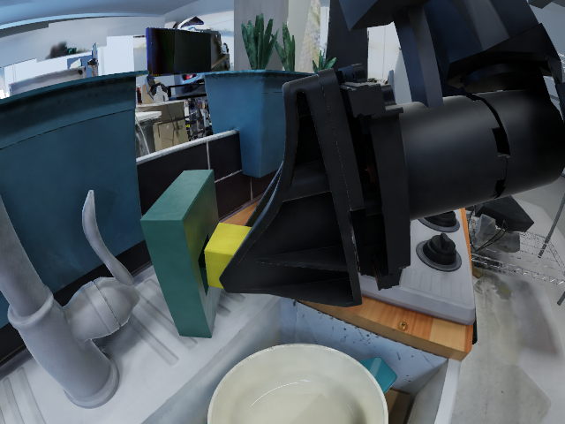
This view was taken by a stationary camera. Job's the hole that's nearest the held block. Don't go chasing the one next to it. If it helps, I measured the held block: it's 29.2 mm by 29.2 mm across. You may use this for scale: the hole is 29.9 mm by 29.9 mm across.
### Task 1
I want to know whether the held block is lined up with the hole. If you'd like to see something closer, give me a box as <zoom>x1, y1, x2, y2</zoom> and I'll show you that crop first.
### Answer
<zoom>150, 150, 320, 320</zoom>
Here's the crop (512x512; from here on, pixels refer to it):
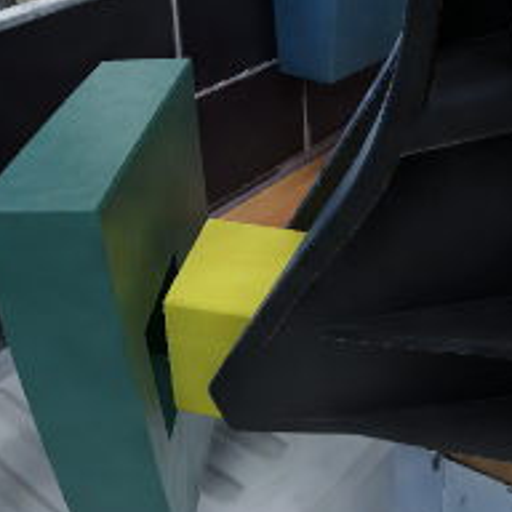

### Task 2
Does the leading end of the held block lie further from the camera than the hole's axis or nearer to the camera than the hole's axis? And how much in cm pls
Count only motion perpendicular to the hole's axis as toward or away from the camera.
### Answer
Hard to tell from this view: probably between 1.50 cm nearer and 0.40 cm nearer. I'd look again from closer, or from another side.

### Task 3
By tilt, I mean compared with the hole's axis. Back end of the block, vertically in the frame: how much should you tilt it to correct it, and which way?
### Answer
9°, up

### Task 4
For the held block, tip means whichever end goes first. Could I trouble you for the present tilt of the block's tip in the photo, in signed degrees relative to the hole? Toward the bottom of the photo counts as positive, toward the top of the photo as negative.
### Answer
-9°

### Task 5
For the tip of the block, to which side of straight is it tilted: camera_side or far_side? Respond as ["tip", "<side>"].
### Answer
["tip", "far_side"]

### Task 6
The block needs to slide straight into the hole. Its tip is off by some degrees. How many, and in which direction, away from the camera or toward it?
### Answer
3 degrees, away from the camera.

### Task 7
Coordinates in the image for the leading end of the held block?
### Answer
(190, 312)

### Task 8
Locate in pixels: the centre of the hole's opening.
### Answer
(171, 345)

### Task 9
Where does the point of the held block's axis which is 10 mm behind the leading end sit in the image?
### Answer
(236, 320)

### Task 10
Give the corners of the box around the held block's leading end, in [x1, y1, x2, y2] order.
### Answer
[162, 216, 213, 410]

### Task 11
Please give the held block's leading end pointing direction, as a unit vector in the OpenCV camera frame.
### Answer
[-0.99, -0.13, 0.03]

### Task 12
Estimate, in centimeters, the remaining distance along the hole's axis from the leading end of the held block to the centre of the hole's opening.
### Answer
0.61 cm

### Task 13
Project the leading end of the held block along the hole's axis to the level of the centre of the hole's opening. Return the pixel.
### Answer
(162, 312)

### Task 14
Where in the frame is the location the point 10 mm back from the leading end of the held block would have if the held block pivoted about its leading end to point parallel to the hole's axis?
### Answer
(237, 313)

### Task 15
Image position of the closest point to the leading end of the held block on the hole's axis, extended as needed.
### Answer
(198, 346)
